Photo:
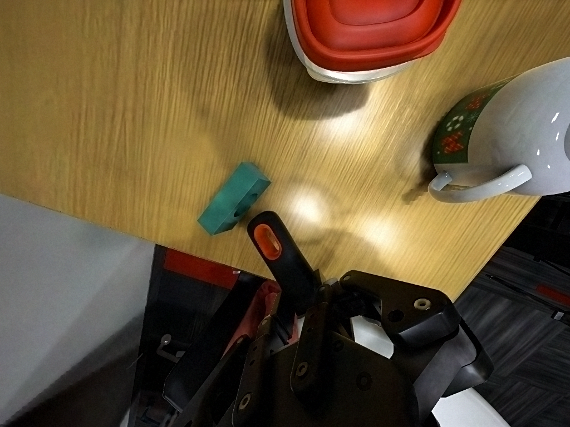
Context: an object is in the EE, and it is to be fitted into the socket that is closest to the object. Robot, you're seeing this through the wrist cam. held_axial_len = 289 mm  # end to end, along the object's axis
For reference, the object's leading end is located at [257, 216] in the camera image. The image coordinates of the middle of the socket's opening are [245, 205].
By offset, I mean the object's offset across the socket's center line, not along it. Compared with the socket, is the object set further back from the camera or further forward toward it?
Further forward

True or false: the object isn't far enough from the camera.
True

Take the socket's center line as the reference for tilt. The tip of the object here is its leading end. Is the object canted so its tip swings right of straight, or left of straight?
Right

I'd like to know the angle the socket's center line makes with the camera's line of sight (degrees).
71.7°

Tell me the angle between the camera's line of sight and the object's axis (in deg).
77.4°

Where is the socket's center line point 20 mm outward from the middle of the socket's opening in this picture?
[257, 217]

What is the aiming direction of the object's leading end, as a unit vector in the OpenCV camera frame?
[-0.56, -0.82, 0.14]

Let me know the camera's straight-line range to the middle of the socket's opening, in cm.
20.5 cm

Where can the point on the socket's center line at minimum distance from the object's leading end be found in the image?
[259, 219]

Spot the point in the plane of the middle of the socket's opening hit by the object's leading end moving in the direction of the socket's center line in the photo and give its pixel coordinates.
[242, 200]
